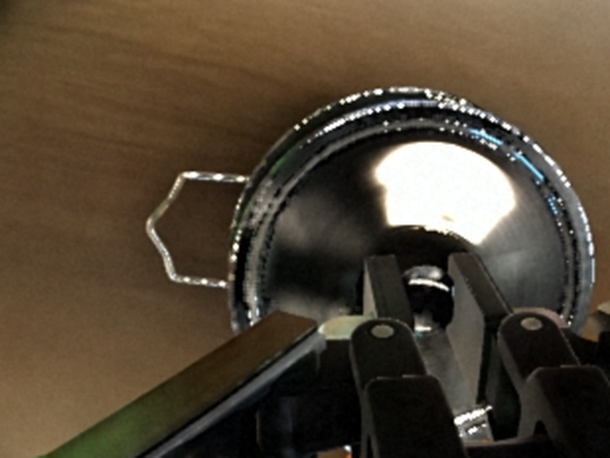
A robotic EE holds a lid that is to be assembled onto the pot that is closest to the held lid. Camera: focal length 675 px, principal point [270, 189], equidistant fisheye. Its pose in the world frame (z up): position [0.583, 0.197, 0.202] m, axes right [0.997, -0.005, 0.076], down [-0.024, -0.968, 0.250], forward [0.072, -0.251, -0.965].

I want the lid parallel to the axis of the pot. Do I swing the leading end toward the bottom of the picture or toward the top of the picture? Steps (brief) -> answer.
Leading end at [416, 288]
10 mm back along its center line: [423, 299]
If it were straight, that would be at [427, 304]
The difference has a component of 4.6 px toward the top of the picture
At about 3.71 px/mm, that's 4.6 / 3.71 = 1.2 mm
Its back end leans asin(1.2 / 10) = 7° that way, so its leading end points toward the bottom of the picture
So: up

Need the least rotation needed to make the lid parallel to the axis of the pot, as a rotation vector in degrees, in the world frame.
[7, 7, 0]

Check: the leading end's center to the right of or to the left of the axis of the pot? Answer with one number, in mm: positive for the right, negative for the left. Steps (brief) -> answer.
Leading end at [416, 288], pot at [398, 257]
Gap along the axis ≈ 24.6 mm
Pushed straight on, it lands at [393, 256]
Its miss has a component of 4.7 px to the left
Scale that way ≈ 3.27 px/mm
Offset = 4.7 / 3.27 = 1.4 mm
So: -1.4

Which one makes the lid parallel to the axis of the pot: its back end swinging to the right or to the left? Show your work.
Leading end at [416, 288]
10 mm back along its center line: [423, 299]
If it were straight, that would be at [427, 304]
The difference has a component of 4.9 px to the left
At about 3.85 px/mm, that's 4.9 / 3.85 = 1.3 mm
Its back end leans asin(1.3 / 10) = 7° that way, so its leading end points to the right
So: right

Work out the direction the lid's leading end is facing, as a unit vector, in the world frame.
[0.13, -0.13, -0.98]
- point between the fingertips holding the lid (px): [419, 290]
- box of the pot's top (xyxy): [228, 88, 550, 402]
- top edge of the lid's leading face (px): [423, 122]
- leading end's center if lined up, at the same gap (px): [421, 290]
